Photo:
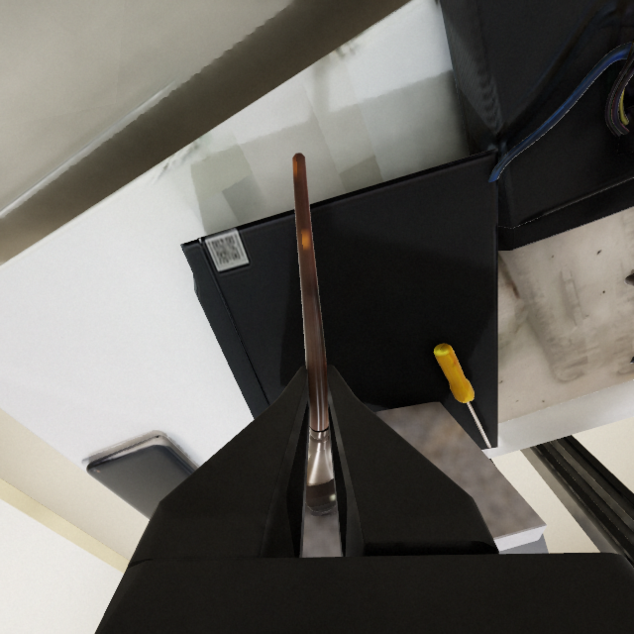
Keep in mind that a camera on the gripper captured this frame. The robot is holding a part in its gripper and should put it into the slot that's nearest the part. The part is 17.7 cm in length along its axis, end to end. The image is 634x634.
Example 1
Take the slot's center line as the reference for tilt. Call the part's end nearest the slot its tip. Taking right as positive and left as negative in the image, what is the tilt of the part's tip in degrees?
1.7°
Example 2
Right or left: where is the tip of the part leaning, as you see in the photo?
right
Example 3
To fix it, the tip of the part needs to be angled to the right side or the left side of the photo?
It needs to be angled to the left side.
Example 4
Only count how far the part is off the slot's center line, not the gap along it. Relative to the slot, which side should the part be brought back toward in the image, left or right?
Right
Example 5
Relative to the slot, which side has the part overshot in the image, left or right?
Left
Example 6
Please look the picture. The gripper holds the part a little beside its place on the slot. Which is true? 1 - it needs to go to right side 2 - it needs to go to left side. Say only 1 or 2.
1
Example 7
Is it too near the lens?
Yes
